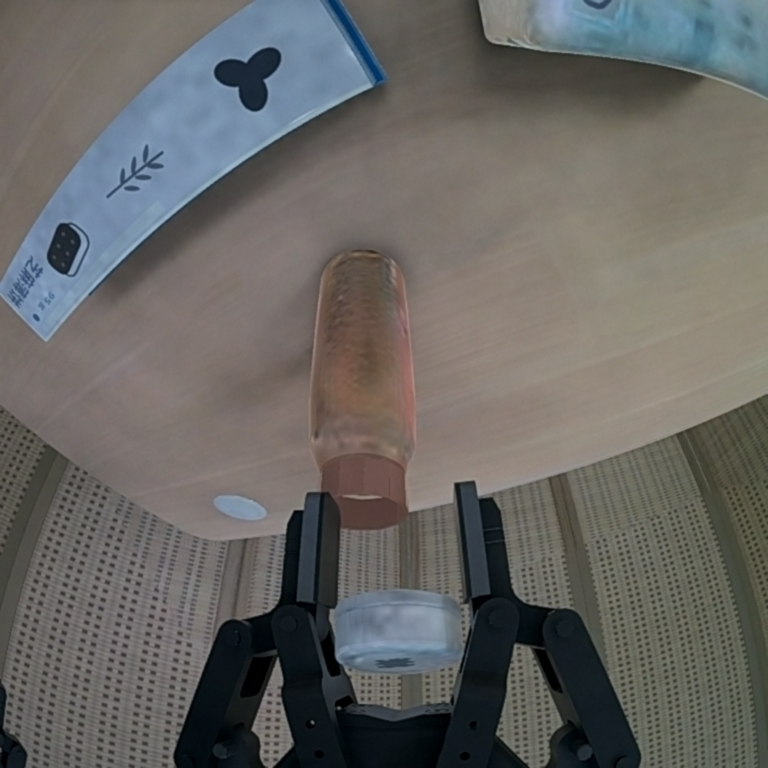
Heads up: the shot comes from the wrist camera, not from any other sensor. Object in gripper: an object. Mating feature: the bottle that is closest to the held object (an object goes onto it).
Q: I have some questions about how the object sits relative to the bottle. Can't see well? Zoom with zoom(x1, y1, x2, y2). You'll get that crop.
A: zoom(250, 468, 550, 768)
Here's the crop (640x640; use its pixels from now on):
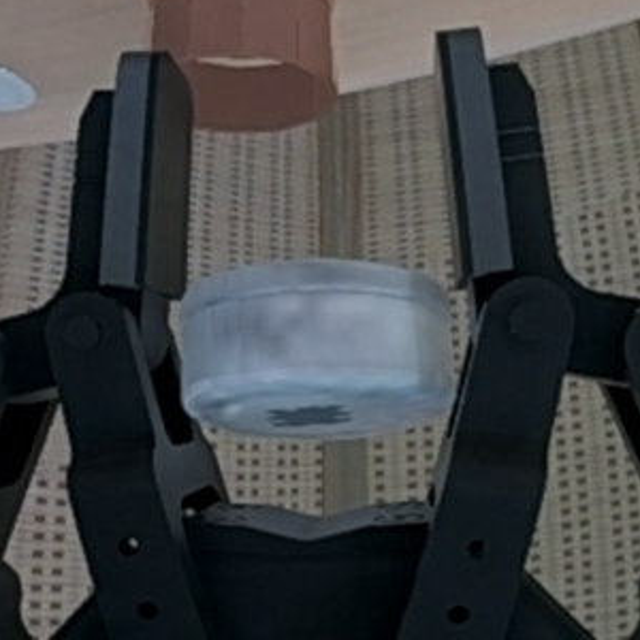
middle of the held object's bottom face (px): (315, 310)
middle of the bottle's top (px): (239, 98)
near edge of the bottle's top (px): (235, 52)
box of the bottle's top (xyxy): [139, 53, 339, 134]
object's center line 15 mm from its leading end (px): (316, 401)
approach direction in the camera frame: [0.00, -0.73, 0.69]
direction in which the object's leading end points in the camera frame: [0.01, -0.58, 0.81]
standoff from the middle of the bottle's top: 38.1 mm
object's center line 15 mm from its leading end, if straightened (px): (316, 404)
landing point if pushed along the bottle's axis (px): (312, 93)
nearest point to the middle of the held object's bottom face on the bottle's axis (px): (232, 312)
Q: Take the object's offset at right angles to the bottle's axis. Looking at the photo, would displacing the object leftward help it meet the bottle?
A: Yes
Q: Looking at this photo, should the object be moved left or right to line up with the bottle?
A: It should be moved left.
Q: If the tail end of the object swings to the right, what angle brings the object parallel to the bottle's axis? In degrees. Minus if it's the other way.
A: 0
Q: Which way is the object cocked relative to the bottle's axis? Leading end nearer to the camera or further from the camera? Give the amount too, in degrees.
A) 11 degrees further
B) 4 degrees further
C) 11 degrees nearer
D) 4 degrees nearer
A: A
